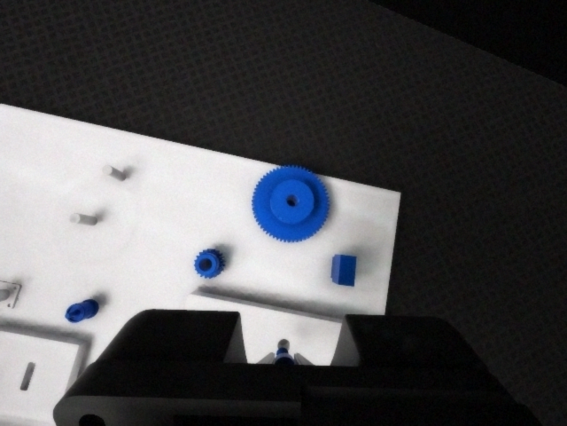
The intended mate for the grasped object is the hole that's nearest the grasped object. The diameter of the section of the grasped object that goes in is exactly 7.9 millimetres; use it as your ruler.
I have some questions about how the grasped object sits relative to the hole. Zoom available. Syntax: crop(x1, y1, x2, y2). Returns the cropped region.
crop(220, 300, 320, 400)
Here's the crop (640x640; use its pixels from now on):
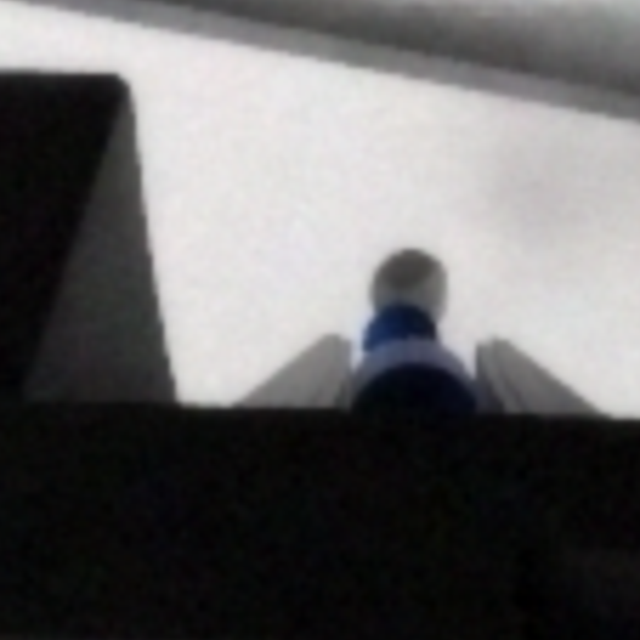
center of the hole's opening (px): (411, 292)
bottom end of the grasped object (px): (400, 344)
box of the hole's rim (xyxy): [371, 249, 451, 335]
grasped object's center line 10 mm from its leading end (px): (405, 376)
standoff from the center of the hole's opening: 18.6 mm
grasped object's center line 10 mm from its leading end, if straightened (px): (408, 387)
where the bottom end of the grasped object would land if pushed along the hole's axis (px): (388, 277)
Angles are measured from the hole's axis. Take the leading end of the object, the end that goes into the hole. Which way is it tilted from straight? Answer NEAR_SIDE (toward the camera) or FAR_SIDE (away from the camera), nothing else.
FAR_SIDE
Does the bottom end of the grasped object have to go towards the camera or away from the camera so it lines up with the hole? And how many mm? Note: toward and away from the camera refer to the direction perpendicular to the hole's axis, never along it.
2.2 mm away
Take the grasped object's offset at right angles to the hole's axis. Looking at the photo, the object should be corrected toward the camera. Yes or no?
No
